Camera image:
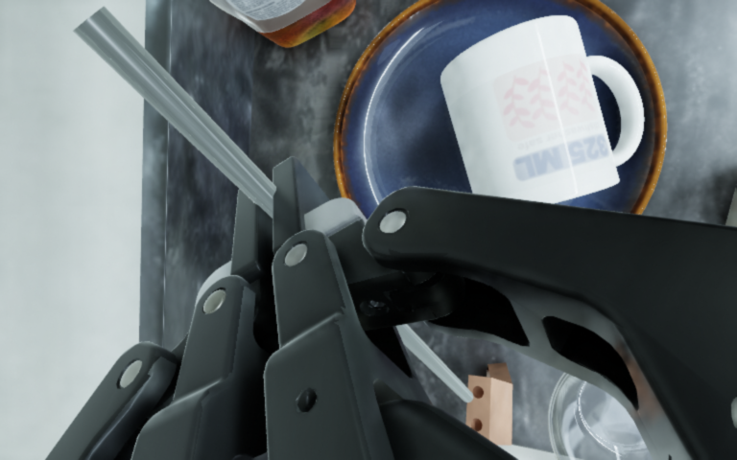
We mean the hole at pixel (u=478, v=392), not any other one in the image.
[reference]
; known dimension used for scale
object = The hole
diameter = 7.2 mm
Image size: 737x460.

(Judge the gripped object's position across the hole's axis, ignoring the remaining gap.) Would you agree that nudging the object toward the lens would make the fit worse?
Yes
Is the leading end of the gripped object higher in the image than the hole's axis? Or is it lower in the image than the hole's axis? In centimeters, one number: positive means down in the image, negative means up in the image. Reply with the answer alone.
0.4
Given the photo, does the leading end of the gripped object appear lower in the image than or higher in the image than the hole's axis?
lower
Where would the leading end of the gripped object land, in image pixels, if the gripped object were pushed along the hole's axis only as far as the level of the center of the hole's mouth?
(487, 400)
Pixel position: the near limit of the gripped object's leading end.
(473, 397)
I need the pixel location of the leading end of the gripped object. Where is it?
(467, 396)
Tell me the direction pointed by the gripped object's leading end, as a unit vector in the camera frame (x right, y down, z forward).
[0.46, 0.58, 0.68]
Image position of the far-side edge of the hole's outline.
(472, 391)
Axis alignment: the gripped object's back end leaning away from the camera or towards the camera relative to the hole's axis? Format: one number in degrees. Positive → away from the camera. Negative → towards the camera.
-8
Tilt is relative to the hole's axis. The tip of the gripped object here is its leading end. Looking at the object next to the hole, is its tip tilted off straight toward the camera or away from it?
Its tip is tilted off away from the camera.
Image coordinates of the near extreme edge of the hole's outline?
(483, 393)
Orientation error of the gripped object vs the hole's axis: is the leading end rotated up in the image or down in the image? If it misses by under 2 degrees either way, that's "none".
down
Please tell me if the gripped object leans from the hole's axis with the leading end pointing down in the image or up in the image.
down
